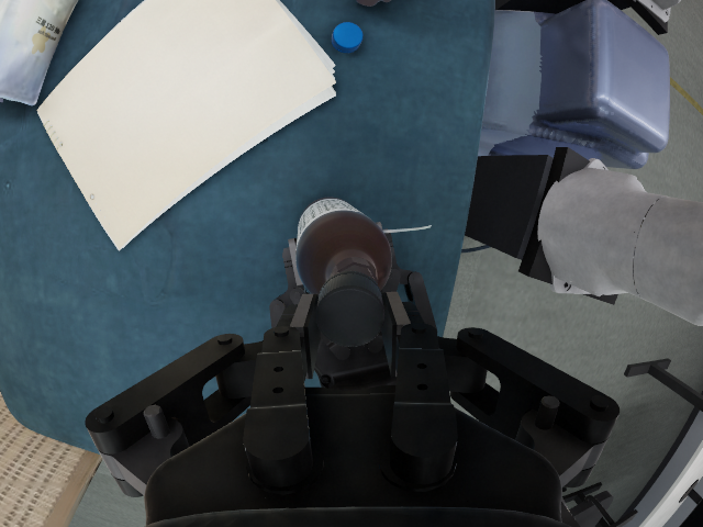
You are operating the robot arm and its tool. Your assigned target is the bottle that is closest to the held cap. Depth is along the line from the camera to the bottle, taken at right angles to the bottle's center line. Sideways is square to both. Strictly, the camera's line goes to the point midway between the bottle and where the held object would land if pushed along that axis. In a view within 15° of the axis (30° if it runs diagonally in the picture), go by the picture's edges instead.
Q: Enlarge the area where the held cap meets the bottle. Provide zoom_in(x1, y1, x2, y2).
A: zoom_in(290, 240, 400, 350)
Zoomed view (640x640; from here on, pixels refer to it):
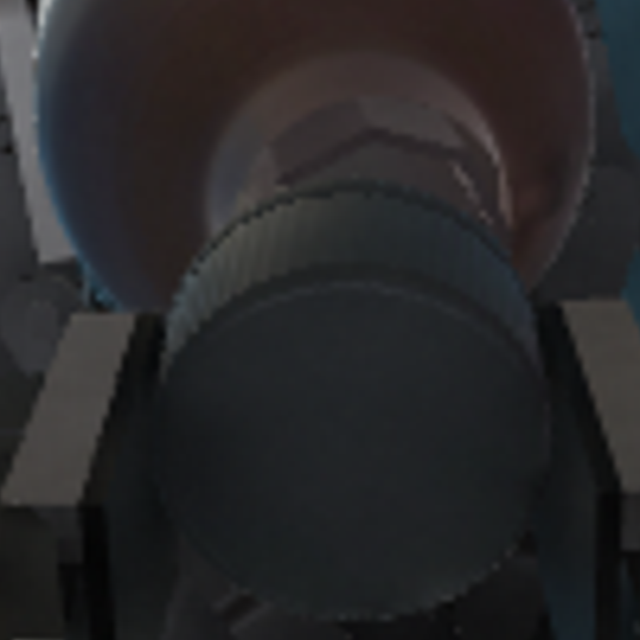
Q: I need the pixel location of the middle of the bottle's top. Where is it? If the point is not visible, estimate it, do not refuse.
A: (385, 253)
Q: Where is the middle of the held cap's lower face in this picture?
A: (352, 349)
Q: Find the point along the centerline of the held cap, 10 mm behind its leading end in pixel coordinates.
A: (352, 403)
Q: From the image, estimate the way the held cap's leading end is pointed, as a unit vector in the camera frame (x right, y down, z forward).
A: [0.00, -0.32, 0.95]
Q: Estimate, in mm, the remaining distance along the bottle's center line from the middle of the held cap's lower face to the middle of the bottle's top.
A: 23.2 mm
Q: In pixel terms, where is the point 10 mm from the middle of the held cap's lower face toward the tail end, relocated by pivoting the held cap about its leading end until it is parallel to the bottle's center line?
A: (371, 396)
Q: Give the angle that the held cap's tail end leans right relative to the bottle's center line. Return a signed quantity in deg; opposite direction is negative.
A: -9
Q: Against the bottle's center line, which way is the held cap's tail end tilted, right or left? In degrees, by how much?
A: left, 9 degrees
